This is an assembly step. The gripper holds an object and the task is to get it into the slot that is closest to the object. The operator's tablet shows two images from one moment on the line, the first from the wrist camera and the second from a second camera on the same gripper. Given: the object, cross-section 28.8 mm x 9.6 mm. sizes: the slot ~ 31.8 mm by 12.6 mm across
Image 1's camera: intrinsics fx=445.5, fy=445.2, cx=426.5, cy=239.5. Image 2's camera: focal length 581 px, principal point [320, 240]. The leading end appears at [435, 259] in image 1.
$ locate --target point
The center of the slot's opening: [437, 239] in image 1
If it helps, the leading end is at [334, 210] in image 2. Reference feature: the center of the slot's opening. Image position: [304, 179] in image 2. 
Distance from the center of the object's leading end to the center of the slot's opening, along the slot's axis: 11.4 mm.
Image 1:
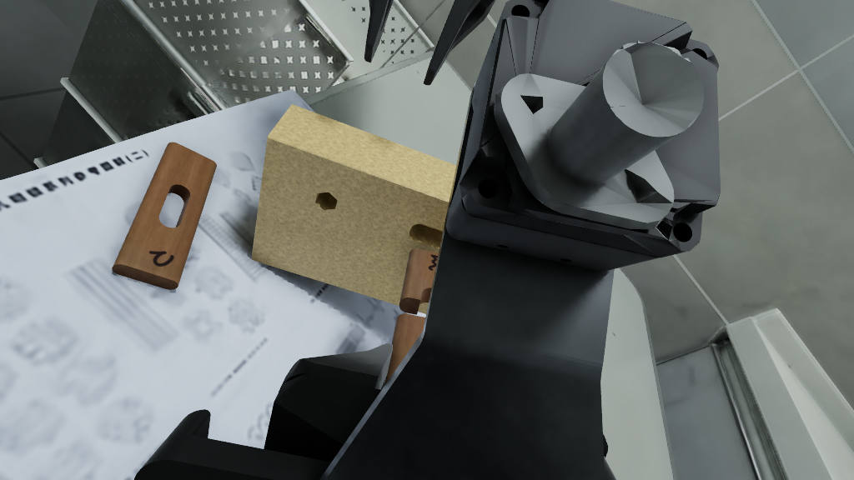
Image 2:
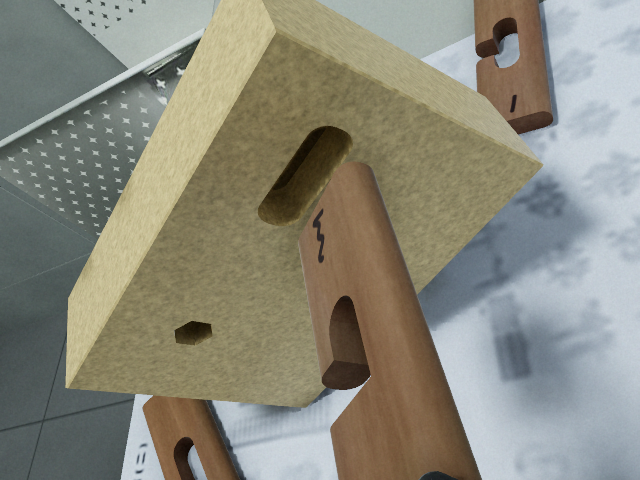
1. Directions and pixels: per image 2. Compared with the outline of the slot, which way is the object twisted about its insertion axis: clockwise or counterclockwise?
It's twisted counterclockwise.

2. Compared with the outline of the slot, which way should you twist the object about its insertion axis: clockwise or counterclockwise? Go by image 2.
Twist it clockwise.

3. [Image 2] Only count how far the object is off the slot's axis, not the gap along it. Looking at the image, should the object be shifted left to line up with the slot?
Yes

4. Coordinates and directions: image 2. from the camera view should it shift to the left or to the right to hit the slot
to the left

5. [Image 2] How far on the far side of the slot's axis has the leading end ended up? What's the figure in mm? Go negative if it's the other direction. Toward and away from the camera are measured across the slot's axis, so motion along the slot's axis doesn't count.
+2.5

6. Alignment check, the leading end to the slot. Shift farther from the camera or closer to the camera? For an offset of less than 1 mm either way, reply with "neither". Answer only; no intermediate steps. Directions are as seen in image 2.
closer

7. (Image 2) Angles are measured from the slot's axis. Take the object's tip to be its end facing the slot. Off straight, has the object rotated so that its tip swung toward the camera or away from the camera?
Away from the camera

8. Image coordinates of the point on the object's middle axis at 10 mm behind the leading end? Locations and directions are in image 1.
[434, 271]

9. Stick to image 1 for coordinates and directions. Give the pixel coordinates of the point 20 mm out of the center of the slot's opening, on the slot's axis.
[434, 264]

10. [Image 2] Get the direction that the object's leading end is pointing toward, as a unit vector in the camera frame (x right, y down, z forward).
[-0.14, -0.68, 0.72]

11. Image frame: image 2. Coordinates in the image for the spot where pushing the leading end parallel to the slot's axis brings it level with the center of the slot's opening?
[321, 180]

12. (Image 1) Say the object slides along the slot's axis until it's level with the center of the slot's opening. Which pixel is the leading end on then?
[437, 245]

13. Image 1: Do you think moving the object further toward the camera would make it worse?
No

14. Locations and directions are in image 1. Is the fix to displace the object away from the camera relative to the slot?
No

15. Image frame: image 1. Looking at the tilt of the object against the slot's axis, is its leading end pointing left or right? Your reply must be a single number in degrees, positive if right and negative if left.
0
